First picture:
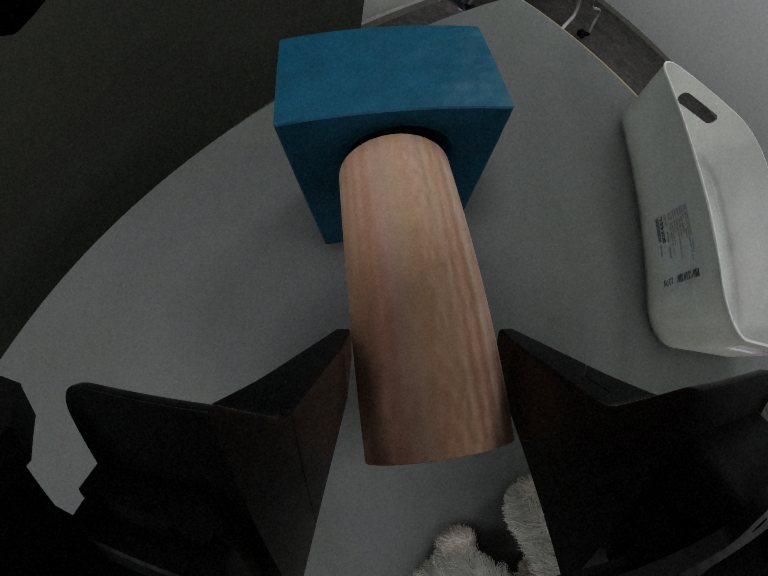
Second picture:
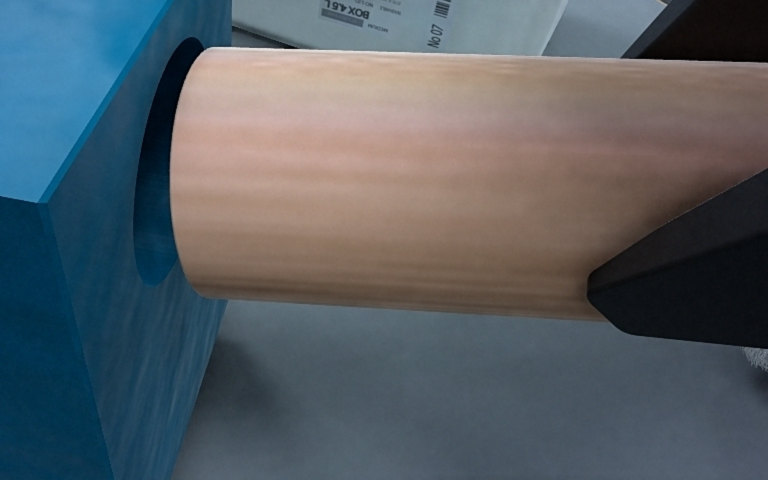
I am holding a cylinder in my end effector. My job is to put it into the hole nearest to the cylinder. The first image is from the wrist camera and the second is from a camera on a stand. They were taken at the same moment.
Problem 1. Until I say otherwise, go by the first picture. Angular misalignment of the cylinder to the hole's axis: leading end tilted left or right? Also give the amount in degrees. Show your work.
Leading end at [394, 173]
50 mm back along its center line: [415, 290]
If it were straight, that would be at [412, 298]
The difference has a component of 3.5 px right
At about 2.97 px/mm, that's 3.5 / 2.97 = 1.2 mm
Its tail end leans asin(1.2 / 50) = 1° that way, so its leading end points left
So: 1 degree left

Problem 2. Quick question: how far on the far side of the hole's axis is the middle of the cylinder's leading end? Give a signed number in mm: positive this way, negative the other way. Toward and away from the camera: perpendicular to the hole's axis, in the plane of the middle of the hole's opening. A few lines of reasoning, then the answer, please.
The first picture: leading end at [394, 173], hole at [398, 159]
The second picture: leading end at [216, 174], hole at [177, 164]
Let g be the gap along the axis, d the offset away from the first picture's camera, and s the offset to the right in the first picture
s ≈ -2.7 mm
In the first picture it looks 5.3 mm out along the axis: 0.84 g + 0.54 d + 0.01 s = 5.3
In the second picture it looks 0.5 mm across the axis (down is positive): 0.64 d - 0.77 s = 0.5
Solving: g = 7.9 mm, d = -2.5 mm
So: -2.5

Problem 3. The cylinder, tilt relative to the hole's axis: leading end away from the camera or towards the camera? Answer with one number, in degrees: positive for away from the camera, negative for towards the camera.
+11

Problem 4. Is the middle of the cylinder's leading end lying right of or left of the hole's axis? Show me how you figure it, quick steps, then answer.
Leading end at [394, 173], hole at [398, 159]
Gap along the axis ≈ 7.9 mm
Pushed straight in, it lands at [391, 157]
Its miss has a component of 6.7 px left
Scale that way ≈ 2.46 px/mm
Offset = 6.7 / 2.46 = 2.7 mm
So: Left
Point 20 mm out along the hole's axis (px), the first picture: [406, 202]
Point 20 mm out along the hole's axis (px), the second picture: [286, 184]
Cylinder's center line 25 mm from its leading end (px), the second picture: [356, 180]
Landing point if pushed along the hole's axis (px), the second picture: [171, 166]

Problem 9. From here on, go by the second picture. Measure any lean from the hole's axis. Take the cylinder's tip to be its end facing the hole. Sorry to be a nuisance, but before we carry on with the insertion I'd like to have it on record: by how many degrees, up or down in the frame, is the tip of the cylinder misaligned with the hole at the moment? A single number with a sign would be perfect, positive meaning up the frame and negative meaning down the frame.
-8°

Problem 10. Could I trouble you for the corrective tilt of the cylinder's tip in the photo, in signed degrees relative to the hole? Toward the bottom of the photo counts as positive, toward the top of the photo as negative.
-8°
